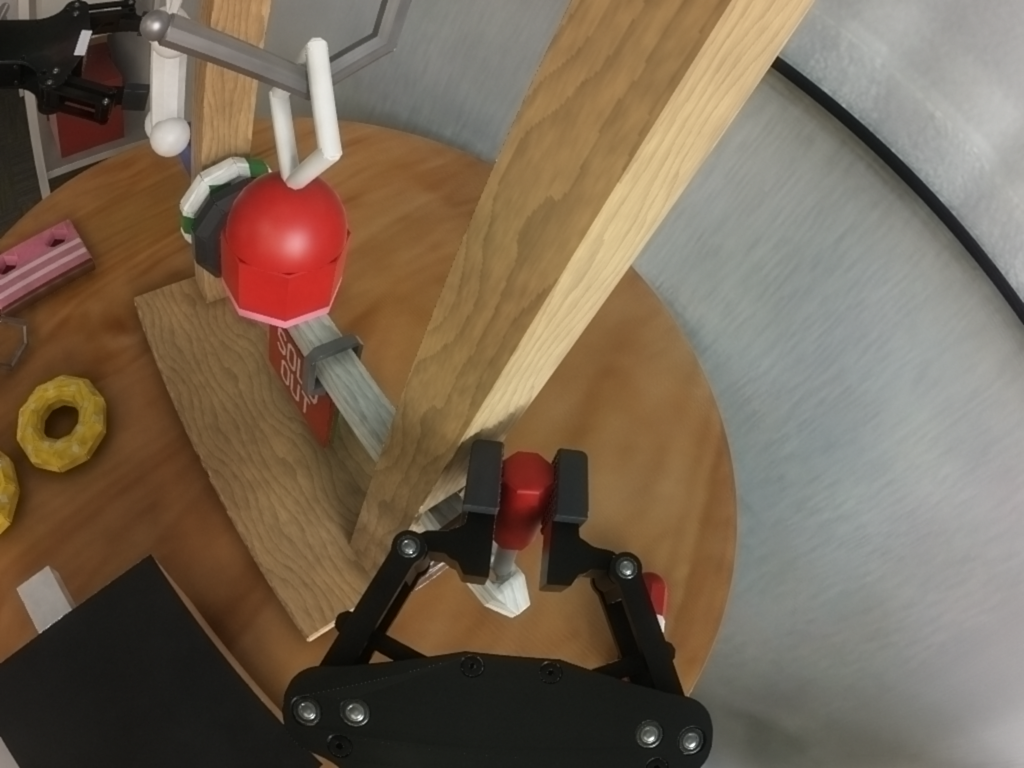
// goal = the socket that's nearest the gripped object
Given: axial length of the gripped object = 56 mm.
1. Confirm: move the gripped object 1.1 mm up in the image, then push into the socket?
No. Swing the gripped object's tail end 13° right and 9° down in the image, pivoting on its leading end. Then make that move, and guide it straight in.
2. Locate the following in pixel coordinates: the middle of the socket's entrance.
(497, 569)
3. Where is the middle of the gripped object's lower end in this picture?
(500, 571)
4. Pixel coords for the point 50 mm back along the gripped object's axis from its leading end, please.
(524, 484)
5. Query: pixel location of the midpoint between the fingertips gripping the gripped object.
(526, 464)
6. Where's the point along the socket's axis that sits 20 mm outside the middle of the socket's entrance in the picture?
(521, 551)
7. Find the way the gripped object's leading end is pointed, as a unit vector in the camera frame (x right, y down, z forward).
[-0.14, 0.72, 0.68]
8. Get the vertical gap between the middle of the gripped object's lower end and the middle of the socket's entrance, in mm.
1.3 mm
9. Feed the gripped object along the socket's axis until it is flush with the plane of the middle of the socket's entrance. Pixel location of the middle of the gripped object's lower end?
(499, 572)
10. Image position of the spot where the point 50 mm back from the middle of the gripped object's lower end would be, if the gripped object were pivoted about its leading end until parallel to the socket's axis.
(571, 516)
